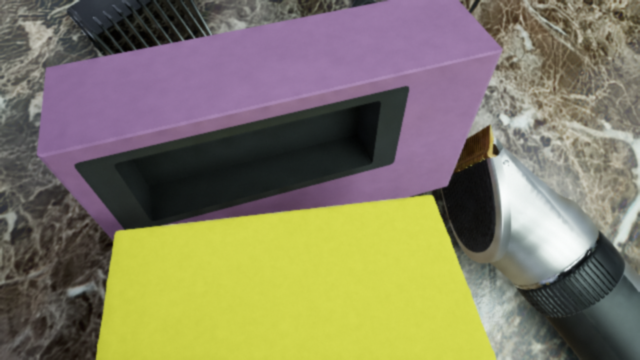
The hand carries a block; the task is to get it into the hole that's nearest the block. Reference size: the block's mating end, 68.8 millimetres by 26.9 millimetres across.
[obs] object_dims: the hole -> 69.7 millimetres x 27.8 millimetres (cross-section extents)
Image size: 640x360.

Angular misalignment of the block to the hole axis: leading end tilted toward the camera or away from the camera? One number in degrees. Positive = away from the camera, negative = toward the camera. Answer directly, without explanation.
+1
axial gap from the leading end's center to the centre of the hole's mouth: 27 mm
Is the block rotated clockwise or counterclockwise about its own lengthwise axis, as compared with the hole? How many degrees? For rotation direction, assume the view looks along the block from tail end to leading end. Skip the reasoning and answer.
3° clockwise
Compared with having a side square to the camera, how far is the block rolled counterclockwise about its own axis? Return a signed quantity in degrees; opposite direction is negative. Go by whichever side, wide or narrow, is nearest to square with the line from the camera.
-1
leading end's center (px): x=283, y=239
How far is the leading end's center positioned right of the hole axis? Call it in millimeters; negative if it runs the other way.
0
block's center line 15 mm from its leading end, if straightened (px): x=300, y=297
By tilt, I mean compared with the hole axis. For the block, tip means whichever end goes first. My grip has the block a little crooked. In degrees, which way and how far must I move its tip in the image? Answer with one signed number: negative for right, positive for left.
8°
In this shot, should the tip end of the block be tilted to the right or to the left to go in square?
It should be tilted to the left.
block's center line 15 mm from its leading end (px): x=290, y=299
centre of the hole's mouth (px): x=261, y=163
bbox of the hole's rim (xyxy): [112, 100, 381, 221]
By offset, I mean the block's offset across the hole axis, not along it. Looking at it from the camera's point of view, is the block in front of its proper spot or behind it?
front
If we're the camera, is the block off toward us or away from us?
toward us
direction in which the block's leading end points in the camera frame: [-0.16, -0.79, 0.59]
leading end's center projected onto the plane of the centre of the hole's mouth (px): x=258, y=157
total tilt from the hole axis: 8°
